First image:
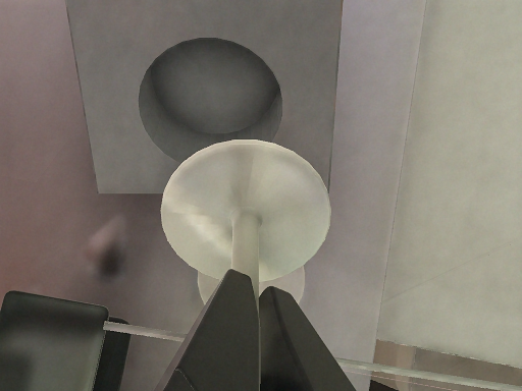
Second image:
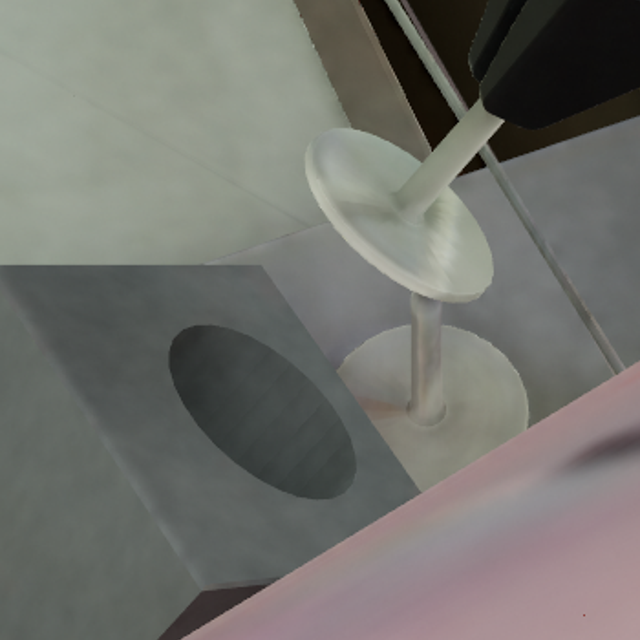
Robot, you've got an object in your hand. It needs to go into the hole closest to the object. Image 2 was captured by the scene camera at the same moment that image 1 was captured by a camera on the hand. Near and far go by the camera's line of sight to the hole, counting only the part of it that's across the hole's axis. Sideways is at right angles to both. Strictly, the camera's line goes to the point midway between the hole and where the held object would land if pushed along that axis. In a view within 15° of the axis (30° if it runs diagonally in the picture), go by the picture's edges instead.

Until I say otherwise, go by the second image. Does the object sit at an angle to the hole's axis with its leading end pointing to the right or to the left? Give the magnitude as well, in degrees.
0 degrees
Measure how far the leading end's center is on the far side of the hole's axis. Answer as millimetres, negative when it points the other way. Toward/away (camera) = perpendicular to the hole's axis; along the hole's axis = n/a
11.5
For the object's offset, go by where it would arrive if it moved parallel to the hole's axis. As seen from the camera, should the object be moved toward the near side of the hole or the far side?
near
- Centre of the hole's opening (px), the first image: x=210, y=108
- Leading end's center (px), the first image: x=246, y=213
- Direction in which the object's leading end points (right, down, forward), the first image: [-0.01, -0.54, 0.84]
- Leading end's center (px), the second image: x=395, y=219
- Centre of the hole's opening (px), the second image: x=263, y=411
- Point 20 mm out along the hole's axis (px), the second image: x=340, y=325
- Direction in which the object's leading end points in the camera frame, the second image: [-0.60, 0.65, 0.46]
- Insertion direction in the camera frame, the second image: [-0.61, 0.65, 0.46]
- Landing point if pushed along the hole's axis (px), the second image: x=265, y=365
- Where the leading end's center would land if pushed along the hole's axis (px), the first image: x=248, y=137
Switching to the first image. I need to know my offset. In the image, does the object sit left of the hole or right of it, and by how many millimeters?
Right of it, 10.0 mm
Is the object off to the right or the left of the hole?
It's off to the right.
